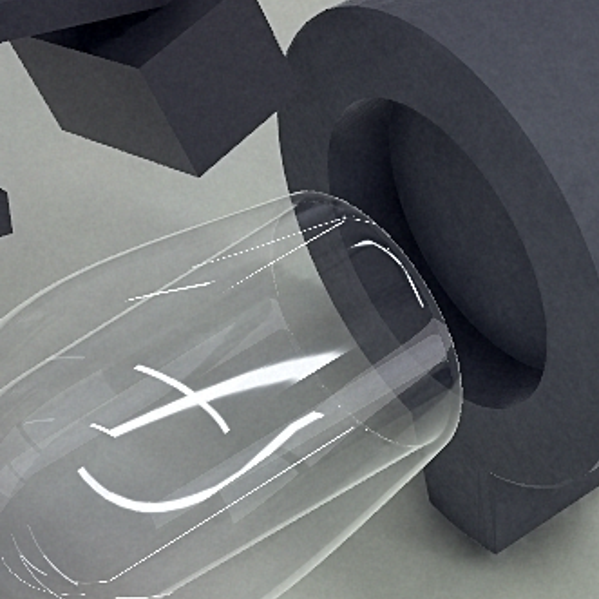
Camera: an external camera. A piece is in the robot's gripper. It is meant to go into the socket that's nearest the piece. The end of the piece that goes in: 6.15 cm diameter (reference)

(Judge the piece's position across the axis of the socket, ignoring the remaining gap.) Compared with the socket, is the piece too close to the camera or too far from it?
Too far

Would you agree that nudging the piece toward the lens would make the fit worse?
No

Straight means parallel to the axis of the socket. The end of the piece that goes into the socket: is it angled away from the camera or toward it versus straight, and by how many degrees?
Away from the camera, 5°

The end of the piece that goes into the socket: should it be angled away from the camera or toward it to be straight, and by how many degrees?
Toward the camera, 5°

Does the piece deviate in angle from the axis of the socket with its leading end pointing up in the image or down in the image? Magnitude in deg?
up, 1°

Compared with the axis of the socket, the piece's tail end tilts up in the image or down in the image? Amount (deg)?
down, 1°
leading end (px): (362, 324)
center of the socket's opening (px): (431, 256)
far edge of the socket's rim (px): (367, 294)
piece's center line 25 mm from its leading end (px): (261, 384)
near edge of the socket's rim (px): (508, 213)
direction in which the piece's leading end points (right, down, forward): [0.72, -0.44, 0.54]
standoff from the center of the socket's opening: 18.5 mm
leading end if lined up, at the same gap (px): (357, 298)
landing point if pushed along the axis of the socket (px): (435, 282)
